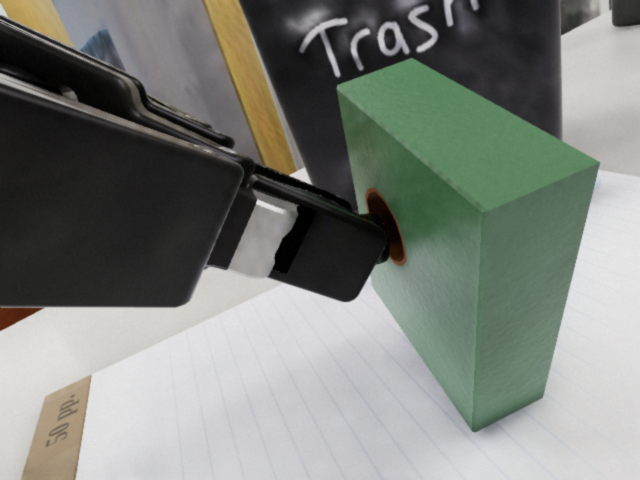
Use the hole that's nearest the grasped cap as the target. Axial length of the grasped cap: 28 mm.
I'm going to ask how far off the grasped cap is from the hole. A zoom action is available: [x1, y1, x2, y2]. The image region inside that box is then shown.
[270, 150, 440, 320]
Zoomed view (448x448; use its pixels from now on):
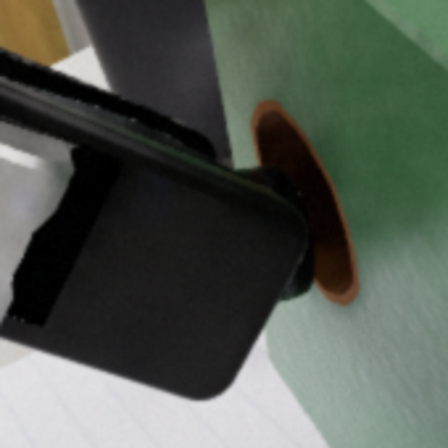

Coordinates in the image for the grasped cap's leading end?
(288, 229)

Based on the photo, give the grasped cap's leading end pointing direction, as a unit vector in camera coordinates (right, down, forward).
[0.95, -0.22, 0.23]

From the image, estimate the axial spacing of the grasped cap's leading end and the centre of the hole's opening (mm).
2.1 mm

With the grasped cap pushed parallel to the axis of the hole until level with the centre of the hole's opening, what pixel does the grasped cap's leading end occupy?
(305, 222)

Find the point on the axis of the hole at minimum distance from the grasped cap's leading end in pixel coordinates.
(285, 211)

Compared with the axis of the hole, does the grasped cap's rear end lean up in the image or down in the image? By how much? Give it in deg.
Up, 9.2°

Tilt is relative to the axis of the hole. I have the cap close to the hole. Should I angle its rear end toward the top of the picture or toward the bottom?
Bottom

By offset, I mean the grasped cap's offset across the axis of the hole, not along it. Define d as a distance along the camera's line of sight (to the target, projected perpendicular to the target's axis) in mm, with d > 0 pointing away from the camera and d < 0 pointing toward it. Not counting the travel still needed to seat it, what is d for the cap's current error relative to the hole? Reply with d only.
1.8

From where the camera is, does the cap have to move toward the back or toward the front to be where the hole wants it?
front

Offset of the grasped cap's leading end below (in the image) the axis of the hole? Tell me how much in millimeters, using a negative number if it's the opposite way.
2.0

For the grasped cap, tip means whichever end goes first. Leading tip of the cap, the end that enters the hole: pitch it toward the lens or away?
Toward the lens

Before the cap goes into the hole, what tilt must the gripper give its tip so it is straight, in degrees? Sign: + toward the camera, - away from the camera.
+5.3°
